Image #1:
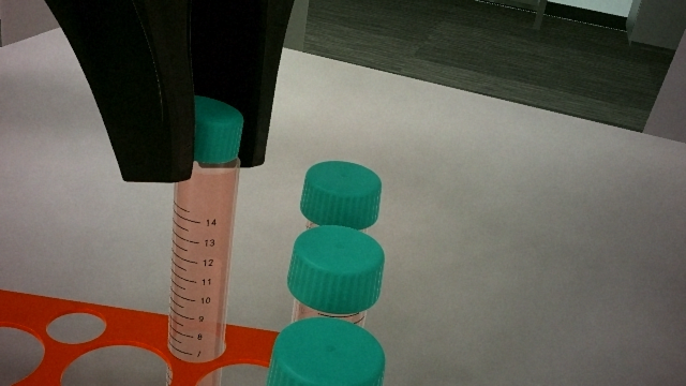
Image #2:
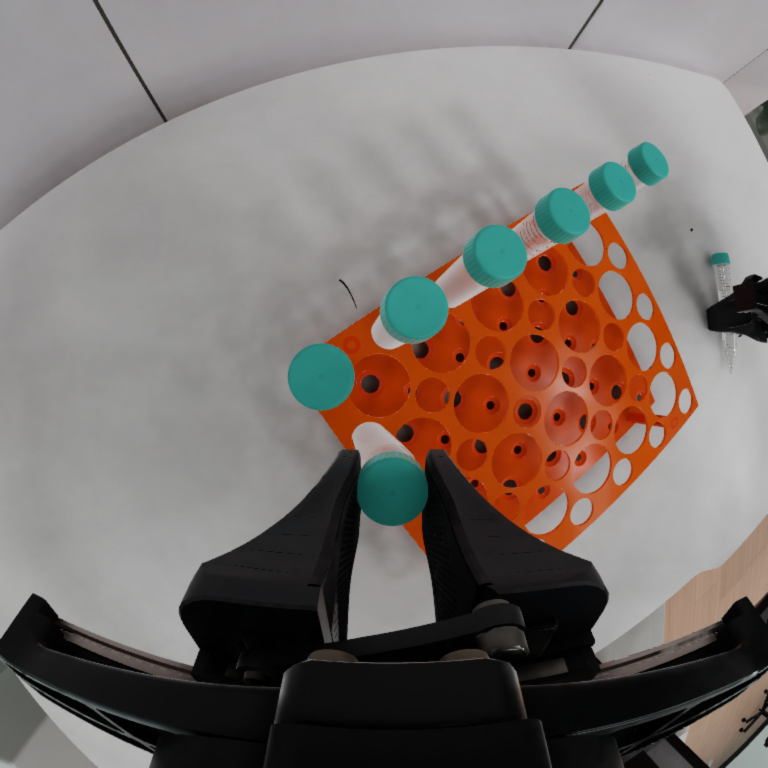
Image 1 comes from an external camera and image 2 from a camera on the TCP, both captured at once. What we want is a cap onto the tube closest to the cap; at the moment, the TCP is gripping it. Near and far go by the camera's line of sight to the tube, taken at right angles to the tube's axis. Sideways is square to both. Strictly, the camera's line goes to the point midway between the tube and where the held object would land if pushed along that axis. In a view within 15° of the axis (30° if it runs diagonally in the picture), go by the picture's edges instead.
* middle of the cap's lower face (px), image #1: [197, 146]
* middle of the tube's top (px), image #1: [208, 159]
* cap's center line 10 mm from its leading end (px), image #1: [205, 110]
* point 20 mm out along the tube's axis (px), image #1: [213, 87]
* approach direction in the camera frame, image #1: [-0.15, 0.88, 0.45]
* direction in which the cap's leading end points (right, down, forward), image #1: [-0.26, 0.89, 0.38]
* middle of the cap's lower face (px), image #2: [391, 485]
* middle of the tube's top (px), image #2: [390, 470]
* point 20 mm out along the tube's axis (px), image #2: [401, 488]
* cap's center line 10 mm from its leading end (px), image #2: [392, 492]
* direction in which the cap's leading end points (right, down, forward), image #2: [0.00, 0.04, 1.00]
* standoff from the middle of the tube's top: 0.24 cm
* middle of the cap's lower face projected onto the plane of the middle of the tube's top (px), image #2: [390, 482]
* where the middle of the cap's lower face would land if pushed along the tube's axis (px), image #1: [197, 154]
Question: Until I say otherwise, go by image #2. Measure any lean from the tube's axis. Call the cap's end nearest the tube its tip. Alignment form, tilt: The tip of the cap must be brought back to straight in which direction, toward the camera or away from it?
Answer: The tip must be brought back 6° toward the camera.
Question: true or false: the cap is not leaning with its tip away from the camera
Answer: false
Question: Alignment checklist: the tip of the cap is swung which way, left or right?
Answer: right
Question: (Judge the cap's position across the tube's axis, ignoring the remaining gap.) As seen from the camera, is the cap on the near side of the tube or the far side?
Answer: far
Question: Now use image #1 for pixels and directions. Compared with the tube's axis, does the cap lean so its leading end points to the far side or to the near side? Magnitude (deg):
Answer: 2° to the near side
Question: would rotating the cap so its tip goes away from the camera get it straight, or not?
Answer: yes
